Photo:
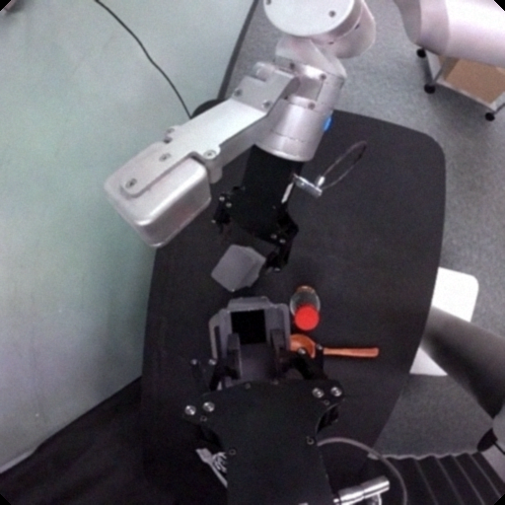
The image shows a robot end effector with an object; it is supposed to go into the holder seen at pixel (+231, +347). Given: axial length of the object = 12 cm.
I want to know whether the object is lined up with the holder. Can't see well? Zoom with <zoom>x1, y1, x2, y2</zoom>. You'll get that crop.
<zoom>160, 230, 330, 400</zoom>
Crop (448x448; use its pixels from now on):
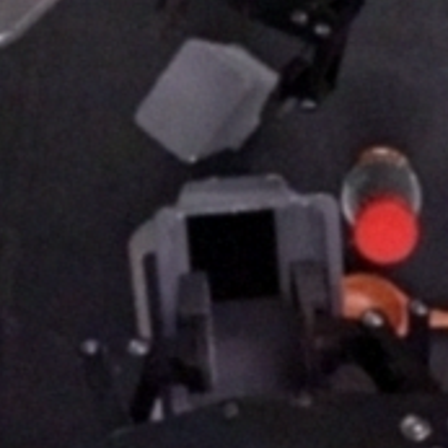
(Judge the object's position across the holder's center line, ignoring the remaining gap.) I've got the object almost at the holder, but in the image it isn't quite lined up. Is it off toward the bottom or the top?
top
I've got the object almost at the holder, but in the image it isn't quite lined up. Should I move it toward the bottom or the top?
bottom
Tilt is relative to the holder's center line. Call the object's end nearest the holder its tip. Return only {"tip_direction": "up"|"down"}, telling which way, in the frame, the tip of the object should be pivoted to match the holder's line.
{"tip_direction": "up"}
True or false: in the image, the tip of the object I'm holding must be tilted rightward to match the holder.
True
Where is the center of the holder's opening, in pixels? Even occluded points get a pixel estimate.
(189, 309)
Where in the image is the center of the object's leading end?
(231, 240)
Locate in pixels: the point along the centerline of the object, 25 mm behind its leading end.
(234, 250)
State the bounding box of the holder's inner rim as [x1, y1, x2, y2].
[140, 250, 239, 365]
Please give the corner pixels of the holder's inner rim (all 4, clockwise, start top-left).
(140, 251), (228, 250), (239, 365), (153, 362)
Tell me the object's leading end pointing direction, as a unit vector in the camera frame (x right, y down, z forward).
[-0.07, 0.11, 0.99]
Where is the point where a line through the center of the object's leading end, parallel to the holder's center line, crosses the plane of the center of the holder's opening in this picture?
(237, 234)
